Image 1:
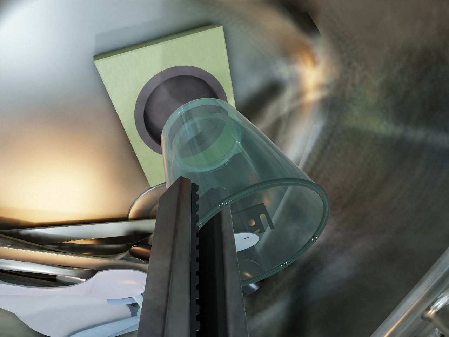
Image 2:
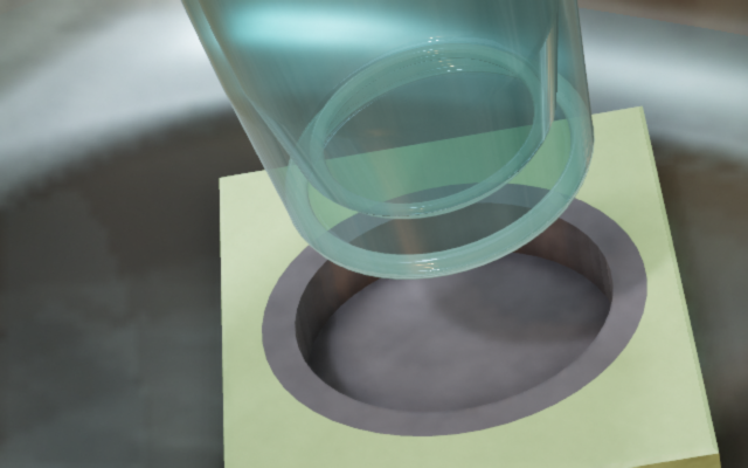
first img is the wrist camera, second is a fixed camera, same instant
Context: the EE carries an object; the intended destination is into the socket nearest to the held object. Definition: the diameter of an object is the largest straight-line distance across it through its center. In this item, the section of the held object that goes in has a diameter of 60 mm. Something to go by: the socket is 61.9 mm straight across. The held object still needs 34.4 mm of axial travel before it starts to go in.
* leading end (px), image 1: (203, 136)
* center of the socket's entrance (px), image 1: (184, 115)
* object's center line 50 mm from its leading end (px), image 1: (227, 182)
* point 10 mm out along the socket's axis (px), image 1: (188, 120)
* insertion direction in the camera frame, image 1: [-0.39, -0.50, 0.77]
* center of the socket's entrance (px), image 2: (452, 303)
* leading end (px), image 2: (441, 169)
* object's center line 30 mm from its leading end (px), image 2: (403, 49)
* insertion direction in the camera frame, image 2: [0.17, 0.78, 0.61]
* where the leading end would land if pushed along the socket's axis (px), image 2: (468, 311)
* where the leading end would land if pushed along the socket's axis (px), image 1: (188, 118)
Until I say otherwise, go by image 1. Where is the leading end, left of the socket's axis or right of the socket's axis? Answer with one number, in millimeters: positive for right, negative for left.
+3.4
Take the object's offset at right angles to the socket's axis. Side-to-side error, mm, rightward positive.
3.4 mm
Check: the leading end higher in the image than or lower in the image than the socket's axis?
lower
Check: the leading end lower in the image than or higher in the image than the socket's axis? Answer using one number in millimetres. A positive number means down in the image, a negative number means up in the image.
+2.8
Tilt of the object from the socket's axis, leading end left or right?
right
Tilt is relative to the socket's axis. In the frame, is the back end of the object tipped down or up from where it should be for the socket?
down
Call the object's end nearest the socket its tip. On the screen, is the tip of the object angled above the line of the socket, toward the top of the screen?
Yes
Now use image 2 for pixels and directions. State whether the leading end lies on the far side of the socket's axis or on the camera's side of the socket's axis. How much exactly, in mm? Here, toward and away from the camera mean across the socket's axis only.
camera's side, 3.5 mm
